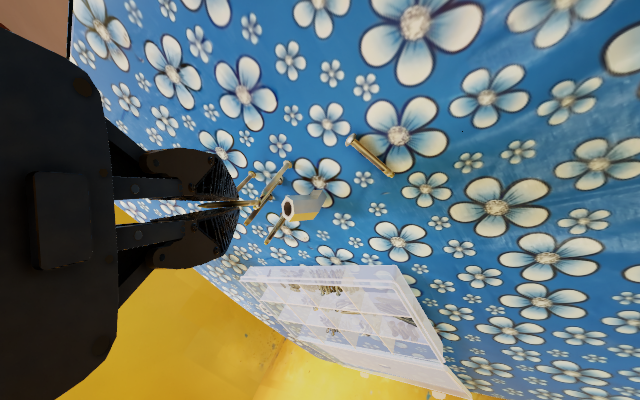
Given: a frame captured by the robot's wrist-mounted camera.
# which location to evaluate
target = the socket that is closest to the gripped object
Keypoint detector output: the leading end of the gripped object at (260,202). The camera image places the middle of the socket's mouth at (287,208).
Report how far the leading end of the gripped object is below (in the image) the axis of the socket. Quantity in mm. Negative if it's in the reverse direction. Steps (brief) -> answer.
Leading end at (260,202), socket at (287,208)
Gap along the axis ≈ 27.0 mm
Pushed straight in, it lands at (288,200)
Its miss has a component of 7.9 px up in the image
Scale that way ≈ 1.11 px/mm
Offset = 7.9 / 1.11 = 7.1 mm
Final answer: -7.1
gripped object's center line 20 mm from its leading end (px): (236,203)
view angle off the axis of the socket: 59°
